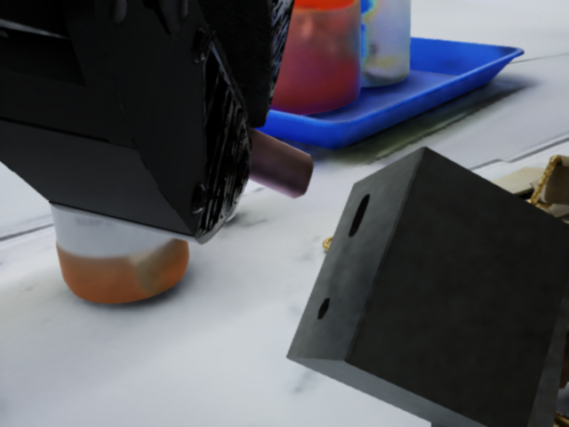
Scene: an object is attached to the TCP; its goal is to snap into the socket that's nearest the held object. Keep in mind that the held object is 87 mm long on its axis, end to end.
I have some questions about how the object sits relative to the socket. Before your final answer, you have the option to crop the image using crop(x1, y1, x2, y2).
crop(230, 120, 410, 300)
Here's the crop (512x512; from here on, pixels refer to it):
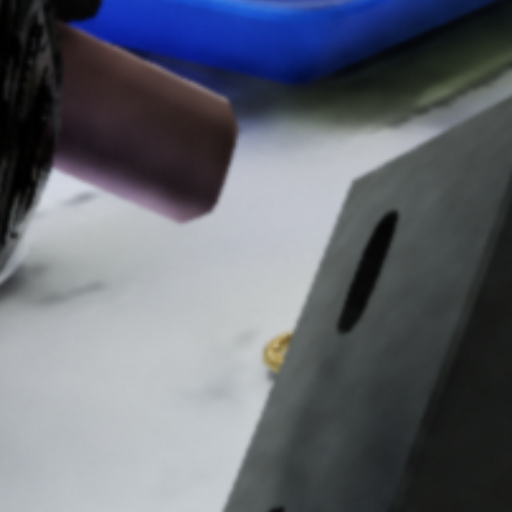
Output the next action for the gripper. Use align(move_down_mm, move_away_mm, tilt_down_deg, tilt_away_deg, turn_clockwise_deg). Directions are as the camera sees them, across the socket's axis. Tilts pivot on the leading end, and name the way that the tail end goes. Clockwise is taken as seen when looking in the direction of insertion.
align(2.3, 0.7, -3, 9, 0)
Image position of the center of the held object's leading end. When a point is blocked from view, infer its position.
[220, 168]
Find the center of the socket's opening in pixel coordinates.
[367, 272]
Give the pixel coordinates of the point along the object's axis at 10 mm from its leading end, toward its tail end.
[123, 124]
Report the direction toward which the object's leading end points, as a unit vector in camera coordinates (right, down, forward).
[0.86, 0.37, 0.35]
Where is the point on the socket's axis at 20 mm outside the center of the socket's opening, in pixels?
[176, 174]
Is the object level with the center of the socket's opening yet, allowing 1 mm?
no
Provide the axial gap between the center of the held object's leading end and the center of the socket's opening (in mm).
16.8 mm
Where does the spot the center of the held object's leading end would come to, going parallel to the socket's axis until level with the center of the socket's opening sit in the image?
[381, 250]
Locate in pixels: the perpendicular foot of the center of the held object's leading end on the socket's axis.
[207, 190]
